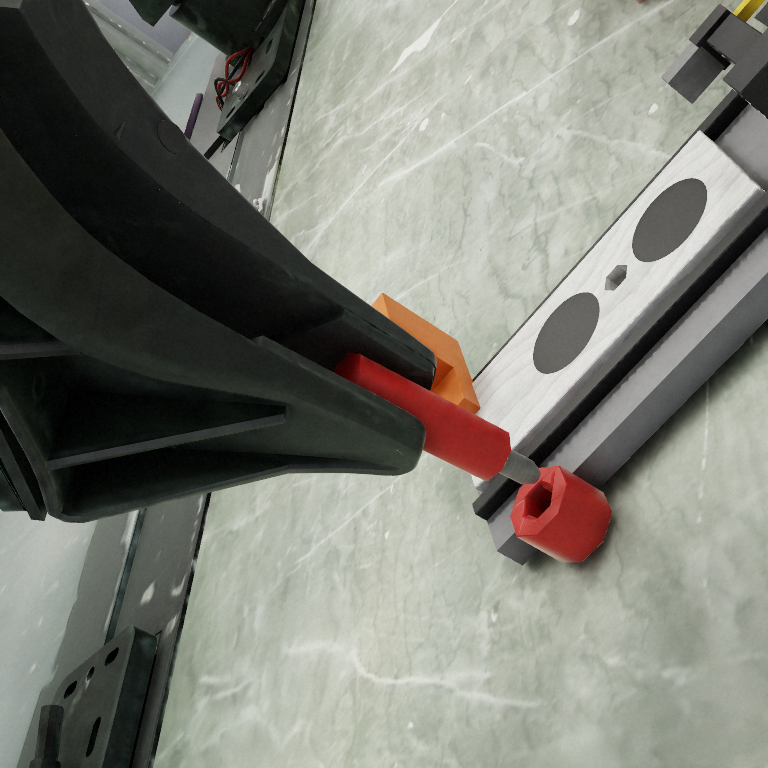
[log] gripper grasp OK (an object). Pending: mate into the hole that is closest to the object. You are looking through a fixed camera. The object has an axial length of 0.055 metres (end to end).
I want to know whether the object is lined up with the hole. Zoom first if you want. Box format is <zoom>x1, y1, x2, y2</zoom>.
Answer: <zoom>440, 360, 620, 540</zoom>
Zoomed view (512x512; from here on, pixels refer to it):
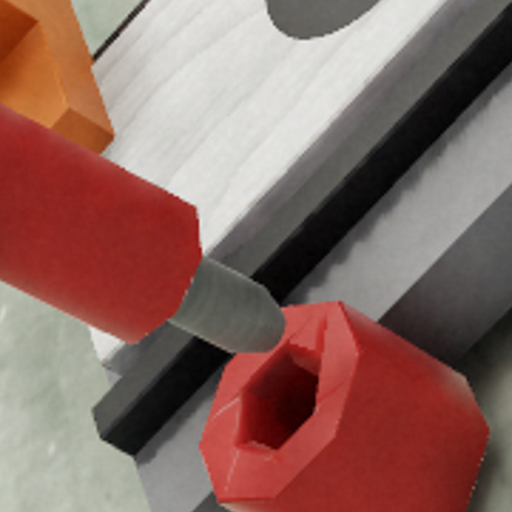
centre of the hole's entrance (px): (277, 400)
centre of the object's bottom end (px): (272, 332)
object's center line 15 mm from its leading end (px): (132, 261)
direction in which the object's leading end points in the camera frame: [0.79, 0.41, 0.45]
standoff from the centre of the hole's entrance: 5 mm
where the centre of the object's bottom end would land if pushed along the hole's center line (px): (320, 361)
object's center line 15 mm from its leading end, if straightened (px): (134, 249)
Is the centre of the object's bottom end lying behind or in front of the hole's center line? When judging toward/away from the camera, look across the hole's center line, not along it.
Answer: in front
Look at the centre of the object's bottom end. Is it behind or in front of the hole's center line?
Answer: in front
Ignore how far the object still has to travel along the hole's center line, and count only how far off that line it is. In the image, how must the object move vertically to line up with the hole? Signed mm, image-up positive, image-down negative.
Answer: -5 mm
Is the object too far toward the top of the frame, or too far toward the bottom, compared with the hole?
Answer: Too far toward the top
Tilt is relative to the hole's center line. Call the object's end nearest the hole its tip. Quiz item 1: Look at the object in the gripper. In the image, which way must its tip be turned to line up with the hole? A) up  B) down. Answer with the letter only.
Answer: B
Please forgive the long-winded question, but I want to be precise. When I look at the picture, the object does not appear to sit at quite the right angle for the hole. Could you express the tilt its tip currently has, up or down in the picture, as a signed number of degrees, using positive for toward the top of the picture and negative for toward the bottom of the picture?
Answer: +3°
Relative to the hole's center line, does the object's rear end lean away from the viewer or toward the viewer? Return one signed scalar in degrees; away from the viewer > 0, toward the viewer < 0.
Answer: -3
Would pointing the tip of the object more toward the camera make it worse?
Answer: No
